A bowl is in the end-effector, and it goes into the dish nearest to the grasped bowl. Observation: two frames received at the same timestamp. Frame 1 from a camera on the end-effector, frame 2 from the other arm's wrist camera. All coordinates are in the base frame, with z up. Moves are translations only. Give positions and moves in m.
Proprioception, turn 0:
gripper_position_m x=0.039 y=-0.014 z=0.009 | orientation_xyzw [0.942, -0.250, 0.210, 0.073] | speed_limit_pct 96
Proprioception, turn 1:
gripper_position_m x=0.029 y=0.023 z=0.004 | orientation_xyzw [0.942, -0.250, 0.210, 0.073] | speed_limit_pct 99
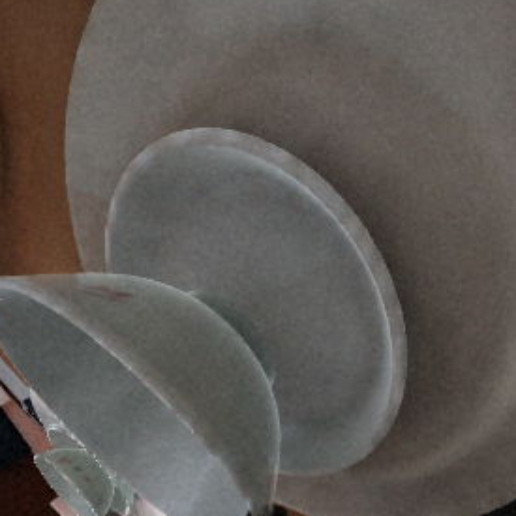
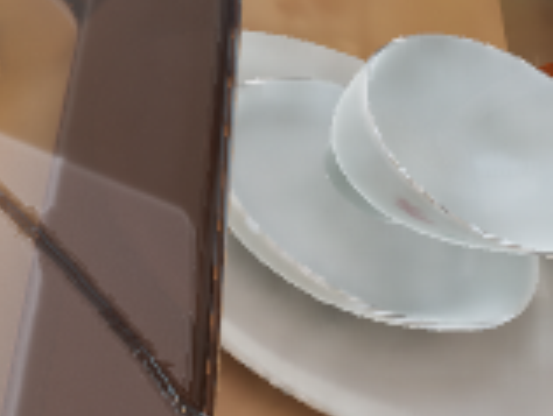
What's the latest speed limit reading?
99%
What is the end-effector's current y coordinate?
0.023
